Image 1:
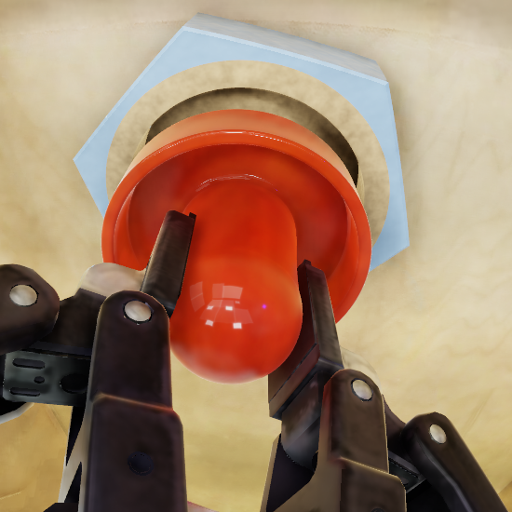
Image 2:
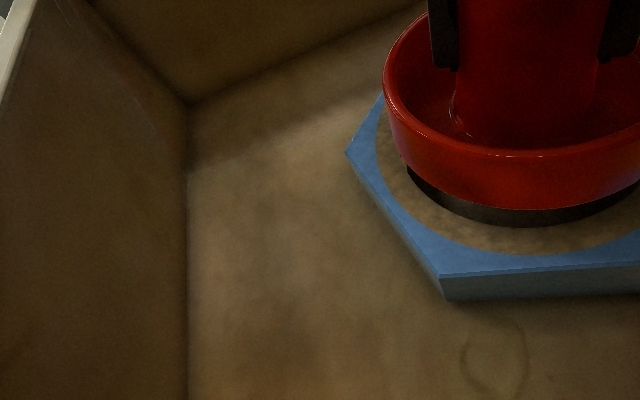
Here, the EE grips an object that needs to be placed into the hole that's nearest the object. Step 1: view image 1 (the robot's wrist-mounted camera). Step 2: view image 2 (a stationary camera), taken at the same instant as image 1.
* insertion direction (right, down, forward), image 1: [0.13, -0.62, 0.77]
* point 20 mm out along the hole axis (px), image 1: [237, 239]

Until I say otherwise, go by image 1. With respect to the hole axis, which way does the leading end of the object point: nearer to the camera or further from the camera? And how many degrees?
further, 6°

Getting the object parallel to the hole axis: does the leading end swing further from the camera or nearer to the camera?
nearer
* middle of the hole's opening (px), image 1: [244, 201]
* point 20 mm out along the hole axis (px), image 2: [519, 74]
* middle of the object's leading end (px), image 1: [237, 227]
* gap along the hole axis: 9.6 mm
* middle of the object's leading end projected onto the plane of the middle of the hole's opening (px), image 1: [240, 209]
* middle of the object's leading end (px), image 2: [518, 107]
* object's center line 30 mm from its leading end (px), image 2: [528, 13]
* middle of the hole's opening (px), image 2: [516, 119]
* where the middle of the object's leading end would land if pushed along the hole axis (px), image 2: [517, 128]
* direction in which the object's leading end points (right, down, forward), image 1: [0.06, -0.55, 0.83]
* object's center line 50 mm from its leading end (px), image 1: [229, 342]

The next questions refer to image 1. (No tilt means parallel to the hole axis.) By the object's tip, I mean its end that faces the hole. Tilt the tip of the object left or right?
Right

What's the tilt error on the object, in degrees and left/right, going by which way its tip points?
3° left

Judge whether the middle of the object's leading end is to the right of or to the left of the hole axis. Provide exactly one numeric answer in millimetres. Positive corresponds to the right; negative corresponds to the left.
-0.7

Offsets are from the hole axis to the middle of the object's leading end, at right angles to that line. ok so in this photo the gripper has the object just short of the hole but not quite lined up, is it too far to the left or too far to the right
too far to the left

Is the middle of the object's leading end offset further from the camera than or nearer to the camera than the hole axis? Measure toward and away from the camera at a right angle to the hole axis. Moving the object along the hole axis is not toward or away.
further

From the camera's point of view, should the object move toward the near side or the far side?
Toward the near side.

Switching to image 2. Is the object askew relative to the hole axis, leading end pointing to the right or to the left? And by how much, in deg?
left, 1°

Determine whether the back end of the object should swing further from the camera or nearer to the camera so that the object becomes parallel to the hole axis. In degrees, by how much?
nearer, 7°

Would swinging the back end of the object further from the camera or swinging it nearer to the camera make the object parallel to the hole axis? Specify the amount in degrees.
nearer, 7°
